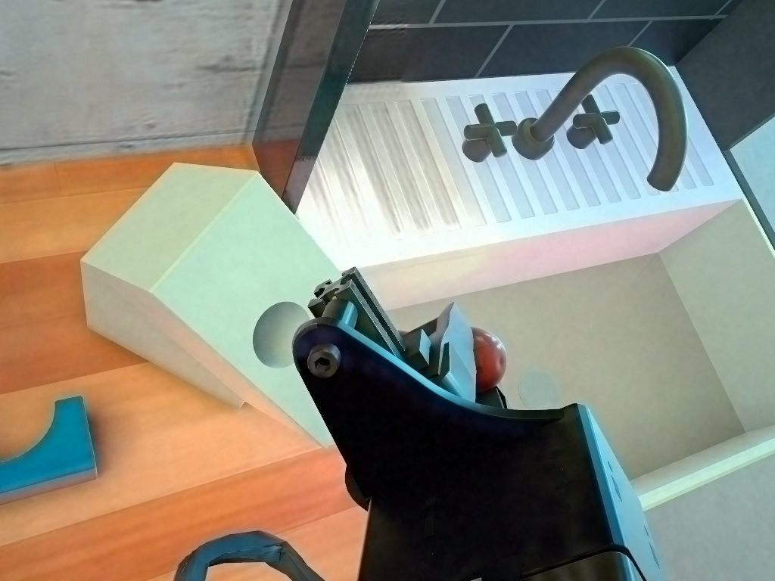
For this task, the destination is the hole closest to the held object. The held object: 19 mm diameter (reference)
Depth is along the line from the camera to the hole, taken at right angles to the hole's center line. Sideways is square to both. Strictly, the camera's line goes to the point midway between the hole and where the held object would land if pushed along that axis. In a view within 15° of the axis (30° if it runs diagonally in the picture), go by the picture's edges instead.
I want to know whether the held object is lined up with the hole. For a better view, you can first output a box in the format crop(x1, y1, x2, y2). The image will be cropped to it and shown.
crop(230, 270, 350, 390)
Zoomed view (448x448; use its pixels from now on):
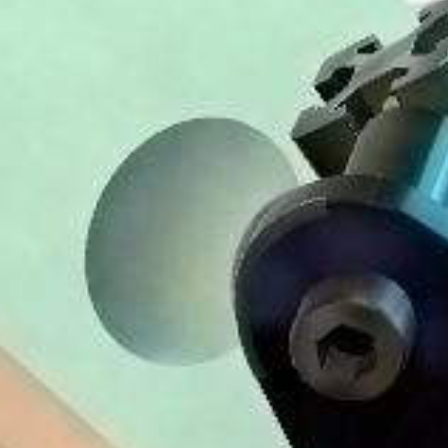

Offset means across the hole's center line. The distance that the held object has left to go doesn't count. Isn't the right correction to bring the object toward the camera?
Yes

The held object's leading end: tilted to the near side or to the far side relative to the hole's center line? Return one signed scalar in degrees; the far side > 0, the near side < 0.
-7.0

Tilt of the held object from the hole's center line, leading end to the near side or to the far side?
Near side

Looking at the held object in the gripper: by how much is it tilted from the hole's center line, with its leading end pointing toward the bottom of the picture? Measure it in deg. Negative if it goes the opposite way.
12.4

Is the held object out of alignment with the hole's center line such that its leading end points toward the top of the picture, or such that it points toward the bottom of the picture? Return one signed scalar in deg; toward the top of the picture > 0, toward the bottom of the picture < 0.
-12.4

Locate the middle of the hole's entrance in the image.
(198, 242)

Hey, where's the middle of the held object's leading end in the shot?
(288, 278)

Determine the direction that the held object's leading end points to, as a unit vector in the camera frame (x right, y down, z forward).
[-0.79, -0.02, 0.61]

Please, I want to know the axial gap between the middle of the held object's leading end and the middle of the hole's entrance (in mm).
11.3 mm

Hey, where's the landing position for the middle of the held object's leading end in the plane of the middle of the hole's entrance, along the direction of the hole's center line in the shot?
(218, 249)
